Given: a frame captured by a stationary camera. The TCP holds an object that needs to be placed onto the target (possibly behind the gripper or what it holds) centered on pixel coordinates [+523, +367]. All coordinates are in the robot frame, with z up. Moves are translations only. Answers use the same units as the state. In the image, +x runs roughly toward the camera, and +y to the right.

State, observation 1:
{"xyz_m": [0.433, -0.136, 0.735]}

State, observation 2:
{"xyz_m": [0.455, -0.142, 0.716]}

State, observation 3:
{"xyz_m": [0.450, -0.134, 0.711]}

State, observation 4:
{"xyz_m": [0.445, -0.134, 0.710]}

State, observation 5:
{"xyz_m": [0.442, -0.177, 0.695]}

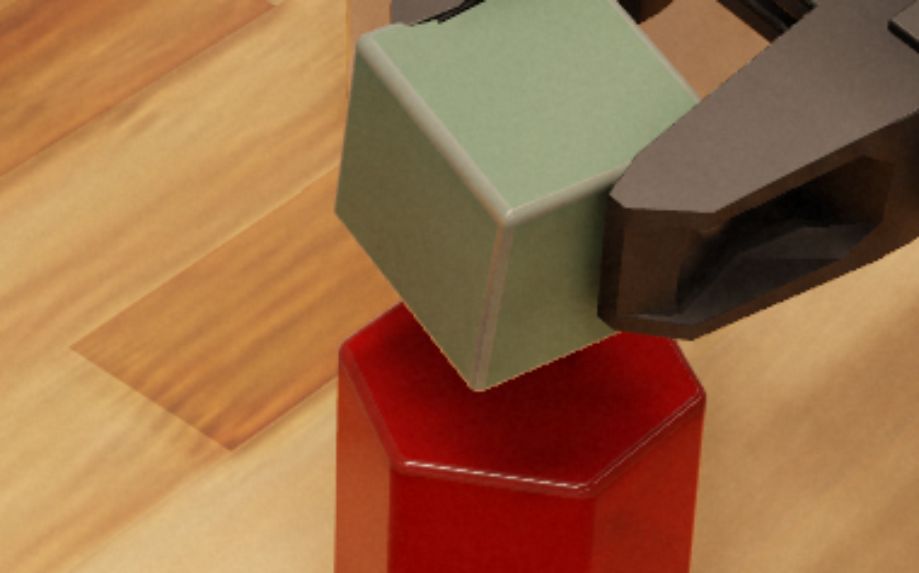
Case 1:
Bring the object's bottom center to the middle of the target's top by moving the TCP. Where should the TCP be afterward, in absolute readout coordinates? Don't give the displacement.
[0.439, -0.175, 0.677]

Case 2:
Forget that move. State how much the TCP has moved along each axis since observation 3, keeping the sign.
[-0.008, -0.043, -0.016]

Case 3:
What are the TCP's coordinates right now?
[0.442, -0.177, 0.695]

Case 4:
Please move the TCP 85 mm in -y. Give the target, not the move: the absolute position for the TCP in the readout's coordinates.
[0.442, -0.262, 0.695]
